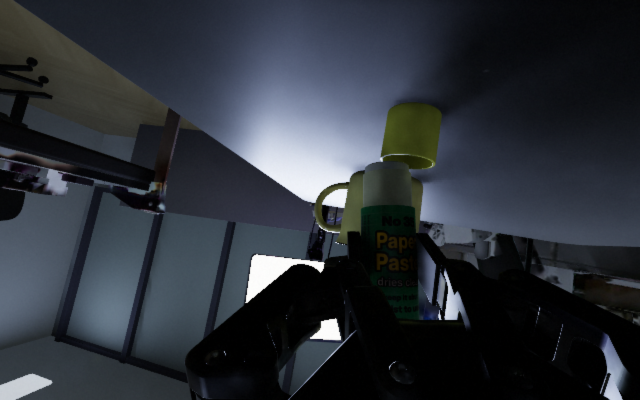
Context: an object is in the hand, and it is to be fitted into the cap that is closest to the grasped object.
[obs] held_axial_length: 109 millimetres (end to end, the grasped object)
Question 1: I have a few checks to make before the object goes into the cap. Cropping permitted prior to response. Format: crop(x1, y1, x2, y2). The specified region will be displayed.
crop(280, 110, 510, 340)
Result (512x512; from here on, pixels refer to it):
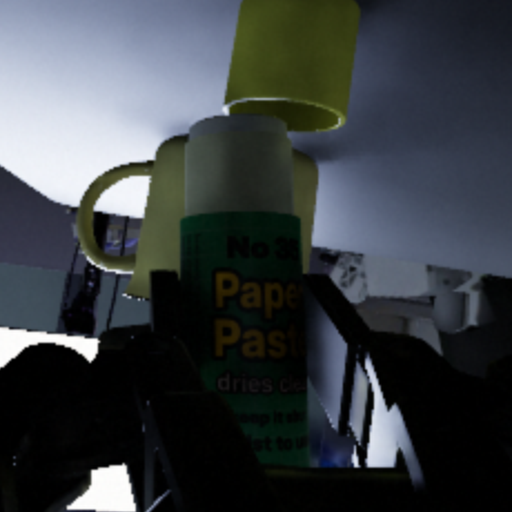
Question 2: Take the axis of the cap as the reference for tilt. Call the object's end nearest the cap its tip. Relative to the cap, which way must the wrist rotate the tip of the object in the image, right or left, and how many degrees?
Right, 10 degrees
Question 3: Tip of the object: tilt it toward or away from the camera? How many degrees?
Toward, 2°
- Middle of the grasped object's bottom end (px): (236, 126)
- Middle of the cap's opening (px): (282, 116)
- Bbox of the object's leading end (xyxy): [188, 112, 286, 139]
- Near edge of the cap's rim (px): (287, 100)
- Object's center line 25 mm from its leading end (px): (239, 222)
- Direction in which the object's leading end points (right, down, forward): [0.02, -0.98, 0.18]
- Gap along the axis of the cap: 4 mm
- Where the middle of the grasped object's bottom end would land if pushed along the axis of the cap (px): (239, 112)
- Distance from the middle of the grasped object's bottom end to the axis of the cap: 11 mm
